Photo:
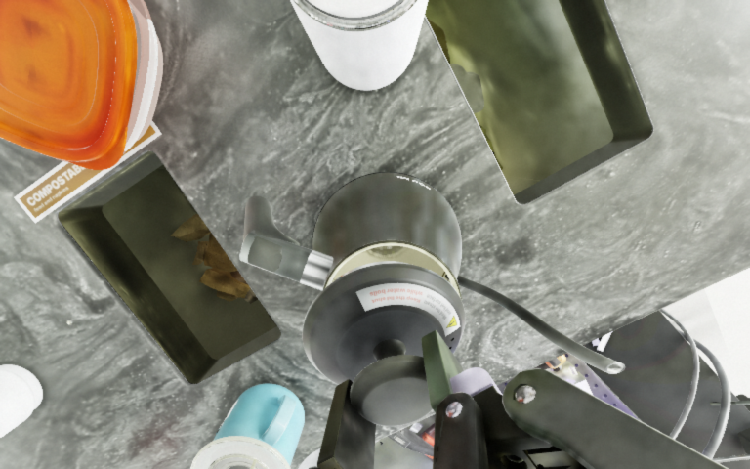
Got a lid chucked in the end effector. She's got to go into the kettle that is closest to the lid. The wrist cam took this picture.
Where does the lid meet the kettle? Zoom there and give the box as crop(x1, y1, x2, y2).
crop(220, 90, 520, 390)
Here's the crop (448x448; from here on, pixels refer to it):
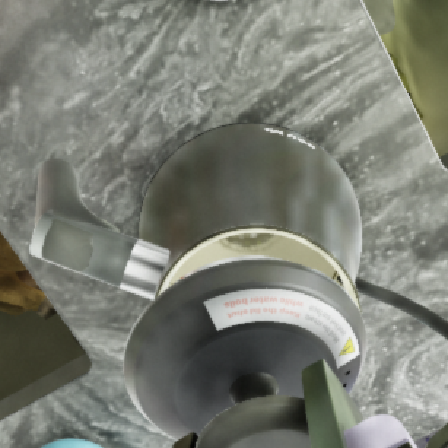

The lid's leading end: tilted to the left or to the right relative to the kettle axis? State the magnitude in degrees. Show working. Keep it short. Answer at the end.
Leading end at (242, 337)
30 mm back along its center line: (257, 410)
If it were straight, that would be at (243, 388)
The difference has a component of 13.8 px to the right
At about 3.47 px/mm, that's 13.8 / 3.47 = 4.0 mm
Its back end leans asin(4.0 / 30) = 8° that way, so its leading end points to the left
=> 8° left

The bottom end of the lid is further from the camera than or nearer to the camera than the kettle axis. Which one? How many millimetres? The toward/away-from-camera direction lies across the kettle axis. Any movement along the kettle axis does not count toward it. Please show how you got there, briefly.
Leading end at (242, 337), kettle at (256, 328)
Gap along the axis ≈ 14.1 mm
Pushed straight in, it lands at (242, 320)
Its miss has a component of 9.0 px nearer to the camera
Scale that way ≈ 2.42 px/mm
Offset = 9.0 / 2.42 = 3.7 mm
=> 3.7 mm nearer

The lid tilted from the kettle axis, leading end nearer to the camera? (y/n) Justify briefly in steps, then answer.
Leading end at (242, 337)
30 mm back along its center line: (257, 410)
If it were straight, that would be at (243, 388)
The difference has a component of 25.4 px further from the camera
At about 3.09 px/mm, that's 25.4 / 3.09 = 8.2 mm
Its back end leans asin(8.2 / 30) = 16° that way, so its leading end points nearer to the camera
=> yes

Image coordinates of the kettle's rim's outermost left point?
(157, 332)

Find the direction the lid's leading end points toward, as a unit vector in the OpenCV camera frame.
[-0.13, -0.46, 0.88]

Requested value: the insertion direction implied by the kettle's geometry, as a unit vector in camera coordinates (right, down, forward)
[0.02, -0.21, 0.98]
